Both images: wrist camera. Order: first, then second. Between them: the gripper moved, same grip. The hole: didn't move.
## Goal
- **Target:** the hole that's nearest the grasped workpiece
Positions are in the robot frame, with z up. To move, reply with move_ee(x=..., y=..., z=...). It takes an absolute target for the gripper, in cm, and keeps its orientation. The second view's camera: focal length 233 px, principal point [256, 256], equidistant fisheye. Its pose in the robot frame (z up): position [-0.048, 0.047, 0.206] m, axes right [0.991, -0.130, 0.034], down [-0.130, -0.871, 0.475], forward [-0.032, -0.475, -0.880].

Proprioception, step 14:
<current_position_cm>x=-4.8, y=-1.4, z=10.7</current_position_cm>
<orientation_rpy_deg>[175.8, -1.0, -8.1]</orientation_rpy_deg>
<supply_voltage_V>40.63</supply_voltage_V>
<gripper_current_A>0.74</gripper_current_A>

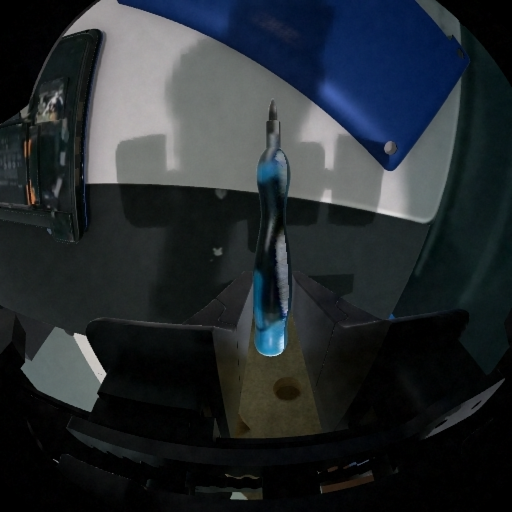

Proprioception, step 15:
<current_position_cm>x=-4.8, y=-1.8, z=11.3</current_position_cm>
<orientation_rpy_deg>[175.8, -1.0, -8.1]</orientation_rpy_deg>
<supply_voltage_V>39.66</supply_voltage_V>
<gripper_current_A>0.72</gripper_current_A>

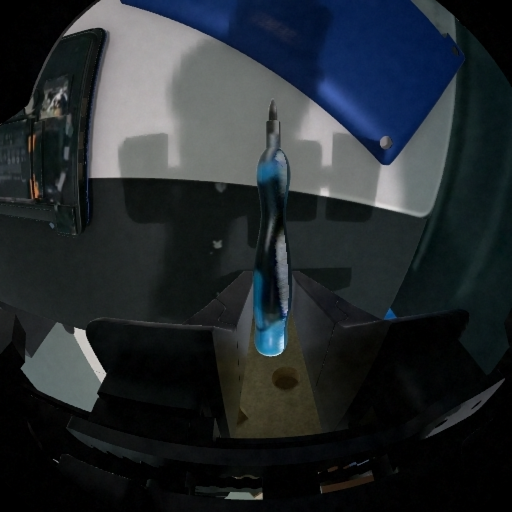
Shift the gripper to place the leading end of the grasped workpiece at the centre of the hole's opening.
move_ee(x=-4.1, y=-4.9, z=11.4)
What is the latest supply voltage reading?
39.66 V
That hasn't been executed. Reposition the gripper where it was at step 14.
move_ee(x=-4.8, y=-1.4, z=10.7)
